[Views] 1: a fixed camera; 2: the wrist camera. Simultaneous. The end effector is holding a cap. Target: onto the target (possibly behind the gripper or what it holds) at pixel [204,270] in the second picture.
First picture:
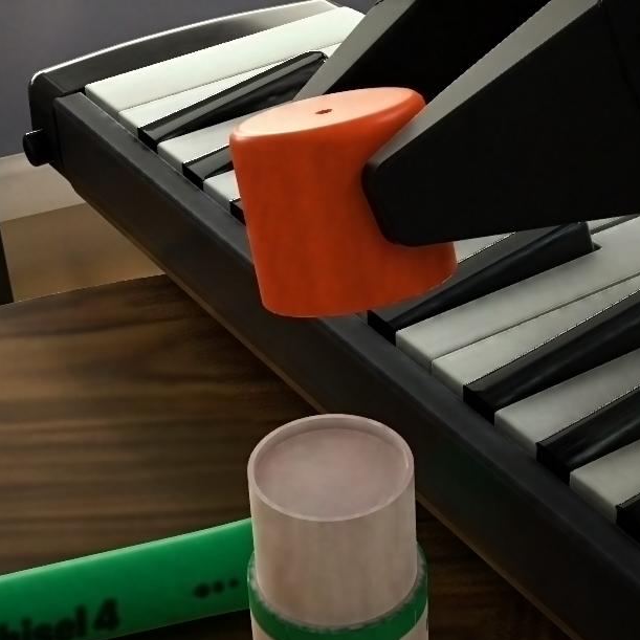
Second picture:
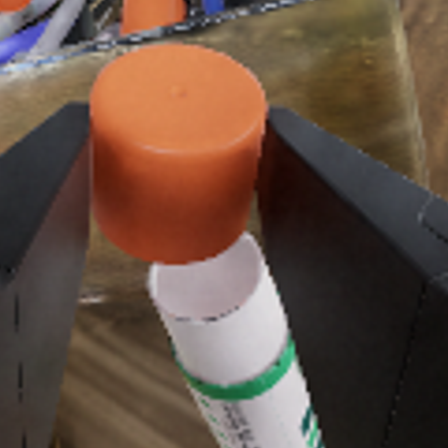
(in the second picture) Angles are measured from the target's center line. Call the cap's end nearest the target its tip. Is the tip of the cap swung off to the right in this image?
No.

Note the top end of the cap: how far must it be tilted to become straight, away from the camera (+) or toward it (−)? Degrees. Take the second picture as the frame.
7.8°

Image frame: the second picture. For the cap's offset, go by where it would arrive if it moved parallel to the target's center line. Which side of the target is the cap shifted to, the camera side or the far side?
The camera side, 6.8 mm.

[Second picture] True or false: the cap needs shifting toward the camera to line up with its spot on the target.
False

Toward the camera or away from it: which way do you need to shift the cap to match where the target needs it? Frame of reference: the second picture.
Away
